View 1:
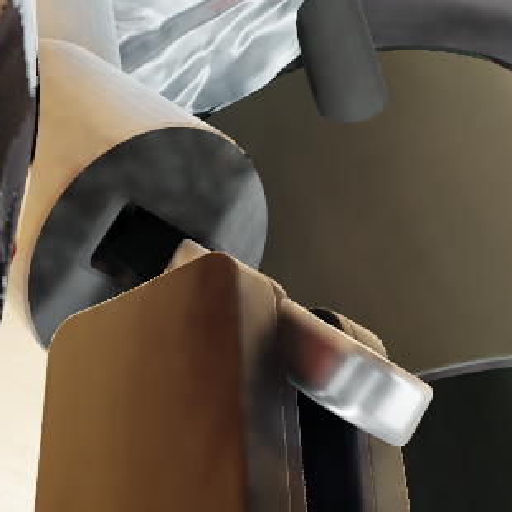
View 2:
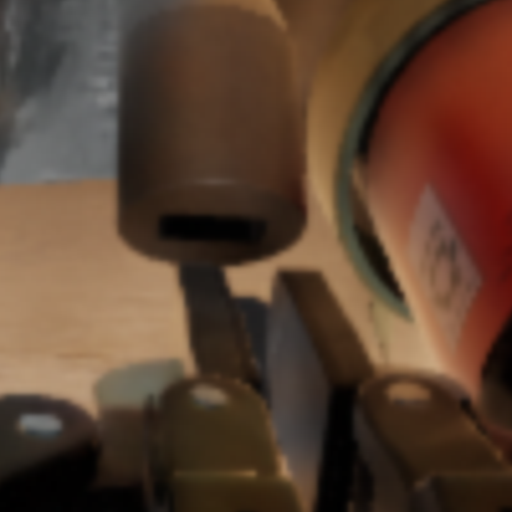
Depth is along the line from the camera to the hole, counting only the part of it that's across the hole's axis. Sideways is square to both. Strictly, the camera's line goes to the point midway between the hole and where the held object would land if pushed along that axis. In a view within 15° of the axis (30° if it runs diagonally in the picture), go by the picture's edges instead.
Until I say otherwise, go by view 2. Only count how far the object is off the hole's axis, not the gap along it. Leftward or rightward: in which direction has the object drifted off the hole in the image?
Rightward
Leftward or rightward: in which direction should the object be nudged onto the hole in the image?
Leftward
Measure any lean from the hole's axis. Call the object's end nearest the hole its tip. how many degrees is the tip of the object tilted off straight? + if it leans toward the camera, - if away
+5°
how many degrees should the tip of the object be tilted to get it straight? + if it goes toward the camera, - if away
-5°
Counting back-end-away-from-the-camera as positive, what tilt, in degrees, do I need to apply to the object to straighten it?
-5 degrees
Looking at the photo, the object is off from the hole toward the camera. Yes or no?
No
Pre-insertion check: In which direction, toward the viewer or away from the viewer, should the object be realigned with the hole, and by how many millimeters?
Toward the viewer, 2.5 mm
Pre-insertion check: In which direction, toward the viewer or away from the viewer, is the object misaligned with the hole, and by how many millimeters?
Away from the viewer, 2.5 mm
